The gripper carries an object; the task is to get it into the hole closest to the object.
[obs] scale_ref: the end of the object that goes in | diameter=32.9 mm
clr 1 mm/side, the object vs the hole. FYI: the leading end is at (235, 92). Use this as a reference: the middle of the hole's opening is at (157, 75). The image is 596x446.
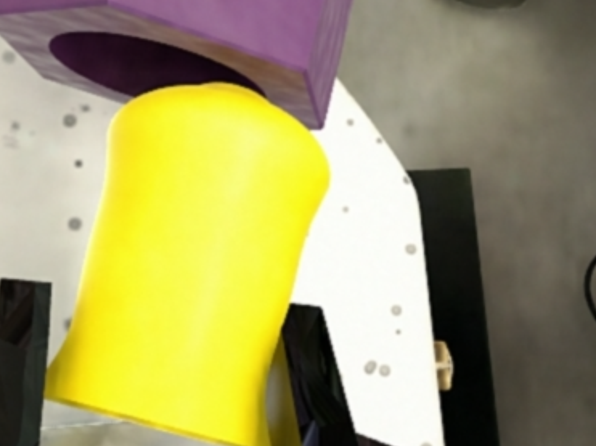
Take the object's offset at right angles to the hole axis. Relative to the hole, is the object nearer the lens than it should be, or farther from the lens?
Nearer
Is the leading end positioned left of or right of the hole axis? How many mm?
Right, 12.0 mm
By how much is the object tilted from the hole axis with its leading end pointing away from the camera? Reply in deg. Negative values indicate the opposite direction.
+3
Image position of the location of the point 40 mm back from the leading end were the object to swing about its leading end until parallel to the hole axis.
(167, 359)
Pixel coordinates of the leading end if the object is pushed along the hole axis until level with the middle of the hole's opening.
(238, 79)
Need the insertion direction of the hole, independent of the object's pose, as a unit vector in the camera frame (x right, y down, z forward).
[0.25, -0.95, 0.18]
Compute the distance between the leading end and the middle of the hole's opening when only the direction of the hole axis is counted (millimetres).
2.0 mm
